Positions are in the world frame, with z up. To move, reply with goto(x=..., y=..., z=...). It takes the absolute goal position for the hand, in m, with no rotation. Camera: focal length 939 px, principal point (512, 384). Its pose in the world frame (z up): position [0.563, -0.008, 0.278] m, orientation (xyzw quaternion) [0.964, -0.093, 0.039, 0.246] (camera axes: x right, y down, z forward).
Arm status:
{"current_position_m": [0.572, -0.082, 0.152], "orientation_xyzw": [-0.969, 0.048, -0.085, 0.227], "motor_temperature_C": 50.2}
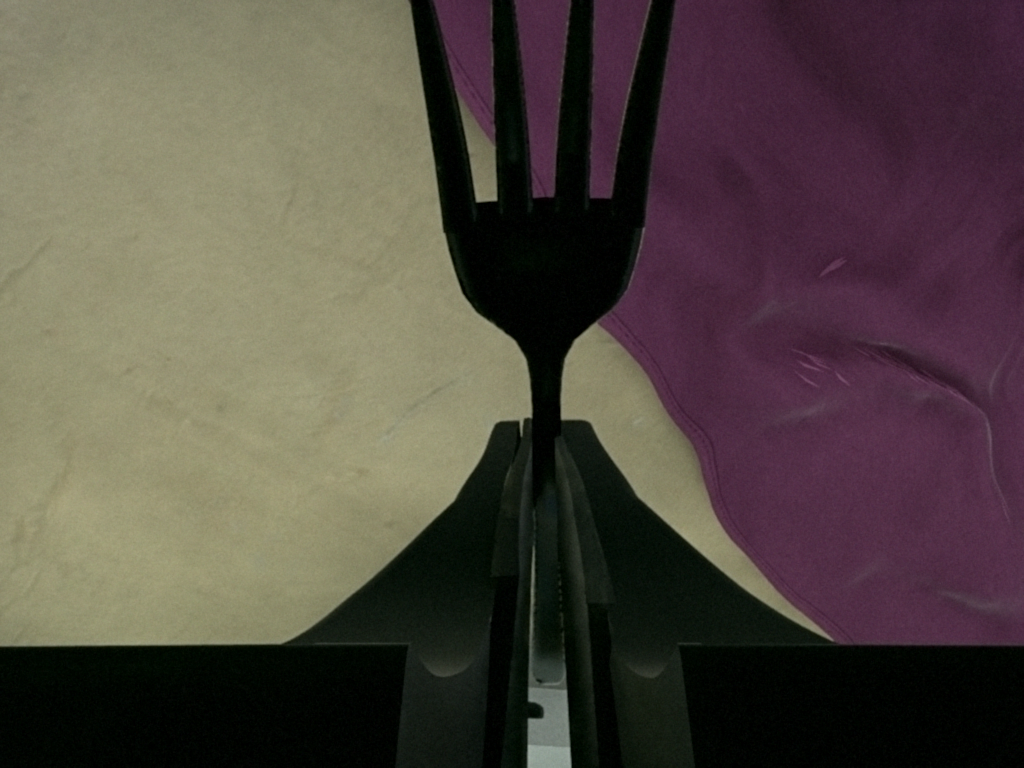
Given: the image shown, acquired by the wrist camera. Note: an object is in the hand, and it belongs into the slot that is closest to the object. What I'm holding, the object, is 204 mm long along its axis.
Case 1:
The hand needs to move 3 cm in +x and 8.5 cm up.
goto(x=0.602, y=-0.082, z=0.237)

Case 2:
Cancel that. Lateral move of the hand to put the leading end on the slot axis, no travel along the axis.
goto(x=0.569, y=-0.082, z=0.155)
